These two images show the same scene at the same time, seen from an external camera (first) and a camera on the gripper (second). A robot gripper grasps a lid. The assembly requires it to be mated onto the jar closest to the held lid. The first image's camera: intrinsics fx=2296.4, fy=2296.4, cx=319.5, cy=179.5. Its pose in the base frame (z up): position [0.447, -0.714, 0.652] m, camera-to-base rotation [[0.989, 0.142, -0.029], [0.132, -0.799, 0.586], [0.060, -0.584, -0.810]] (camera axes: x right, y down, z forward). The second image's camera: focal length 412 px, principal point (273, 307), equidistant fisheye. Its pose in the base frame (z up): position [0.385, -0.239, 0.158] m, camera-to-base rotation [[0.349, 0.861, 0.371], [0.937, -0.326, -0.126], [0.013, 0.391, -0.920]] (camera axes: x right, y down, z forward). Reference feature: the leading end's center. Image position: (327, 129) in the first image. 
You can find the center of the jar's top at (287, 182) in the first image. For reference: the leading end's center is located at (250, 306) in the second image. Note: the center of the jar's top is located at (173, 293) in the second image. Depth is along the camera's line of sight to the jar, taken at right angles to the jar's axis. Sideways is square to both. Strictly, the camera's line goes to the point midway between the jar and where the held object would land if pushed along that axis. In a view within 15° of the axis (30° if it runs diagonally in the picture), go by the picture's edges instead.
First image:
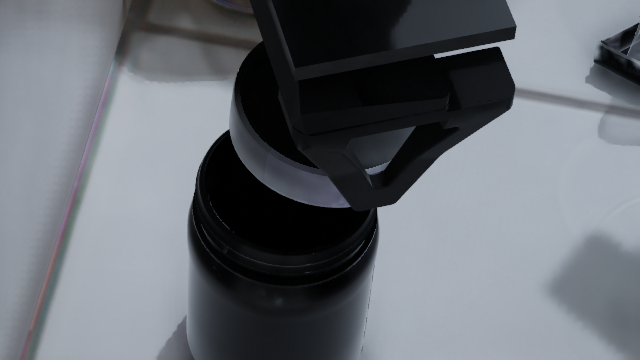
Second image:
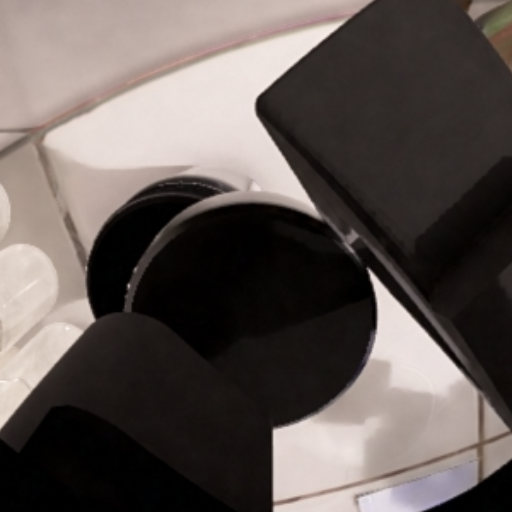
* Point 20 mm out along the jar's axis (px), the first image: (290, 145)
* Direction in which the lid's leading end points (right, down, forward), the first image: [-0.12, 0.60, 0.79]
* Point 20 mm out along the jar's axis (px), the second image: (157, 322)
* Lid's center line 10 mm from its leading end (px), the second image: (251, 322)
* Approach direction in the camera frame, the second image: [-0.01, -0.39, 0.92]
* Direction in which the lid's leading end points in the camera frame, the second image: [-0.06, -0.42, 0.90]
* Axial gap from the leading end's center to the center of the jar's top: 4.4 mm
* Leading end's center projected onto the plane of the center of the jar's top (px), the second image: (251, 300)
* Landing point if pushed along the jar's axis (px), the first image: (326, 137)
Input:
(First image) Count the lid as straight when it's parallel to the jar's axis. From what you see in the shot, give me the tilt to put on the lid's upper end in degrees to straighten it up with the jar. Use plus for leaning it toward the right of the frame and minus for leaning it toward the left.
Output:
-3°
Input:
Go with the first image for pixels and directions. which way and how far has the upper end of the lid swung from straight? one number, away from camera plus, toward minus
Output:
+2°
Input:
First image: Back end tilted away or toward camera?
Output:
away
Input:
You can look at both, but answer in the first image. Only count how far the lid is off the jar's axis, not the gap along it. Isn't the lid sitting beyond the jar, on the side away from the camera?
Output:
Yes
